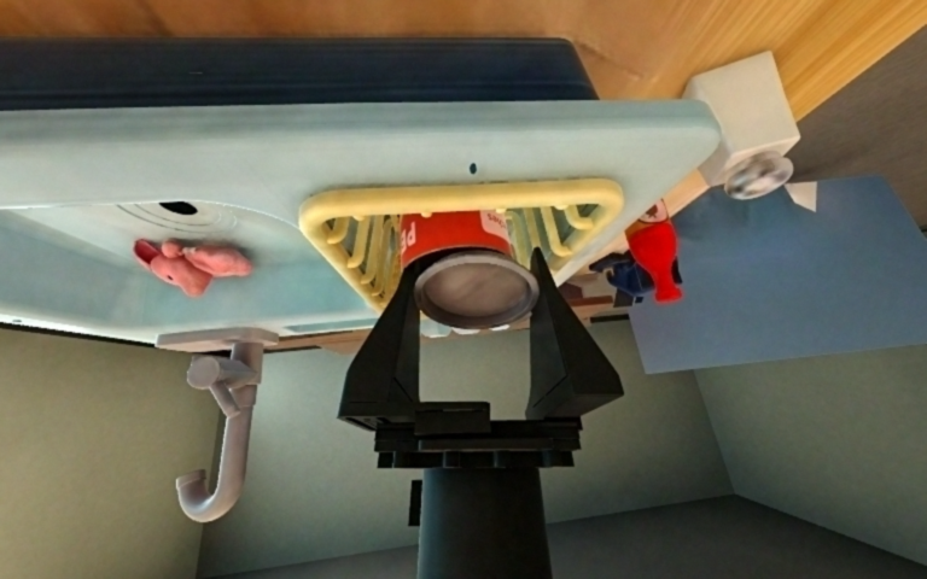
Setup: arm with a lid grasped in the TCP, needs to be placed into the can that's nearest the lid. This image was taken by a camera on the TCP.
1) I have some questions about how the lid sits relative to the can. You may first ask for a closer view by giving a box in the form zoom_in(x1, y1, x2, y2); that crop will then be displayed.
zoom_in(330, 100, 590, 360)
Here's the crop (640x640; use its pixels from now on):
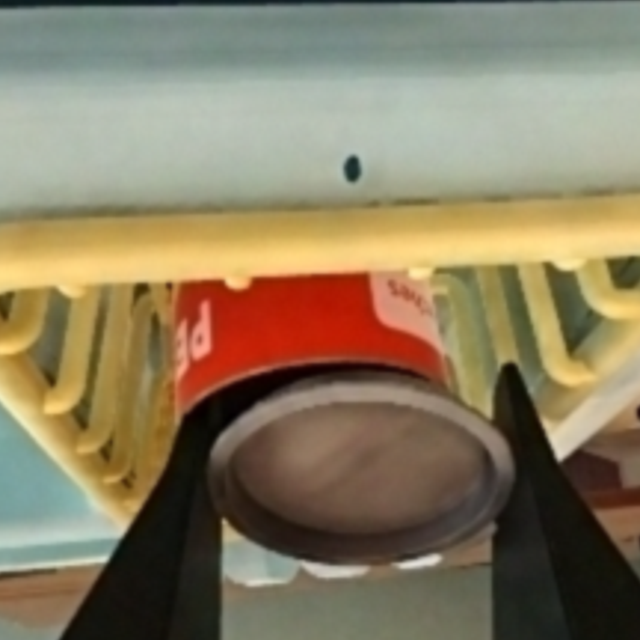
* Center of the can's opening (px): (315, 420)
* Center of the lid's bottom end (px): (359, 461)
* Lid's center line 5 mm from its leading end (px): (359, 479)
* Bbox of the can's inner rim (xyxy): [184, 361, 443, 463]
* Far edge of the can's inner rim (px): (322, 461)
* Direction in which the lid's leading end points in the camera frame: [0.01, -0.80, 0.60]
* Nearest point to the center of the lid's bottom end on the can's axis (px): (320, 464)
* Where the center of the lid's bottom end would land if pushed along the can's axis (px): (353, 417)
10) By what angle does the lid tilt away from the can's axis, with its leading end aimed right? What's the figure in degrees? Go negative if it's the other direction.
+5
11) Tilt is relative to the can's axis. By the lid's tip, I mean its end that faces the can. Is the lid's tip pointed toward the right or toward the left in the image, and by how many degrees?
Toward the right, 5°
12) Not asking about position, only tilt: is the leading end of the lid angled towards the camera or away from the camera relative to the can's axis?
Away
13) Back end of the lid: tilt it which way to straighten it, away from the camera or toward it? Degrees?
Away from the camera, 19°
